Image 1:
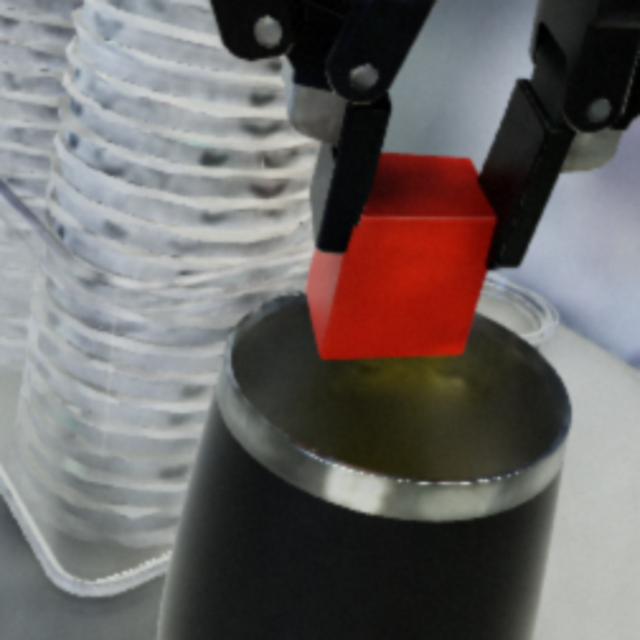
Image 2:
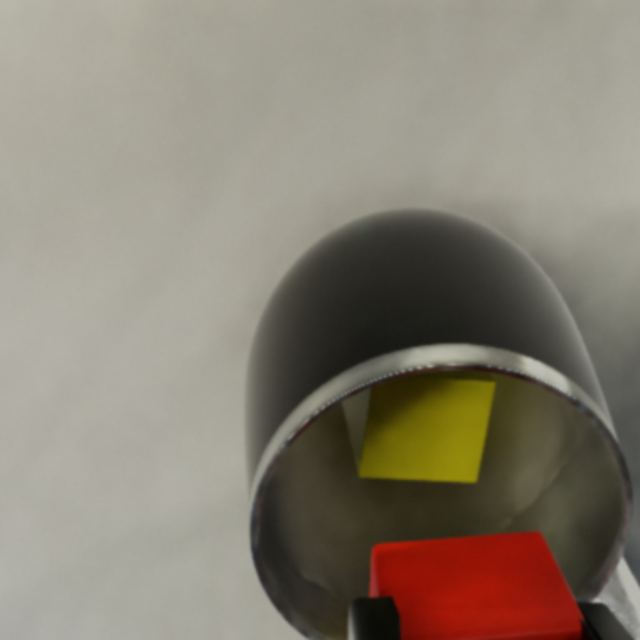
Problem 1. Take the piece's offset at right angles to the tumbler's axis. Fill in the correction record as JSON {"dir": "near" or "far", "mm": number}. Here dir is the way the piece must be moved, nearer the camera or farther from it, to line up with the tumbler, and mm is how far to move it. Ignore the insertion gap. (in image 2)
{"dir": "near", "mm": 11.6}

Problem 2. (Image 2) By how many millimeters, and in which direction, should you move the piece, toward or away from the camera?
11.6 mm toward the camera

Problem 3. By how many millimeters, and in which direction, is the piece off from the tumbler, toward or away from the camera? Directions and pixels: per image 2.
11.6 mm away from the camera

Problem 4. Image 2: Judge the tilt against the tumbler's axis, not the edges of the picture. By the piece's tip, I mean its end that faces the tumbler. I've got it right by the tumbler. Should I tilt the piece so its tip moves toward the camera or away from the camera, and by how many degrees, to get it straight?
Tip toward the camera, 3.1°
